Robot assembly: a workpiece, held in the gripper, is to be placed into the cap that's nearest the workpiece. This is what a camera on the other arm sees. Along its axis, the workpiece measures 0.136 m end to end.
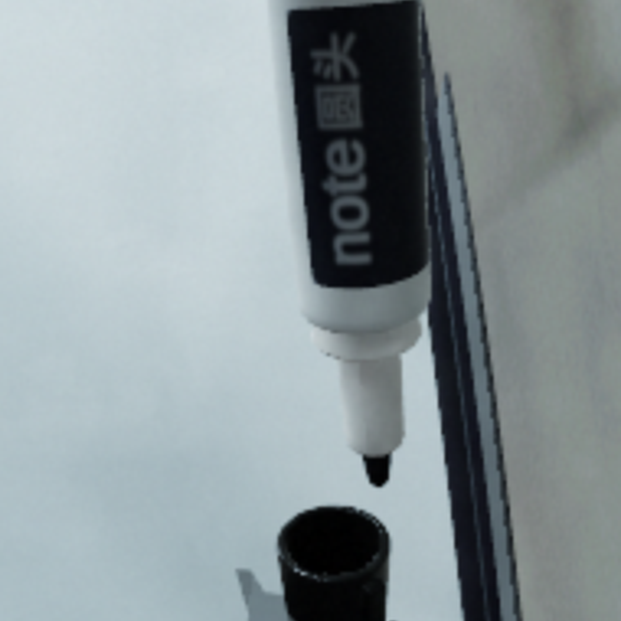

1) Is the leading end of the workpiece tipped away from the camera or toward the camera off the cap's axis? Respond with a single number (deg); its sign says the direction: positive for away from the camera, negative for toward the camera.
1
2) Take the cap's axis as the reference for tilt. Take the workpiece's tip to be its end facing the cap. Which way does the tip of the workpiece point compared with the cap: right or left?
Right
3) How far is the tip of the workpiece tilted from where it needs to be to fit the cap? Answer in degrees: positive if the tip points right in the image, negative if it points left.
+4°
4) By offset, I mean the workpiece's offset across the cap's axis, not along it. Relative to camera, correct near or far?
Near
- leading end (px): (379, 485)
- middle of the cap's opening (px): (333, 540)
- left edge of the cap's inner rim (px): (286, 540)
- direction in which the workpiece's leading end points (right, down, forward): [0.05, 0.89, 0.45]
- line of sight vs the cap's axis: 47°
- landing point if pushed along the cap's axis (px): (379, 501)
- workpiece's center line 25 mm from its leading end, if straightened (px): (381, 313)
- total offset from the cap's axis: 0.0095 m
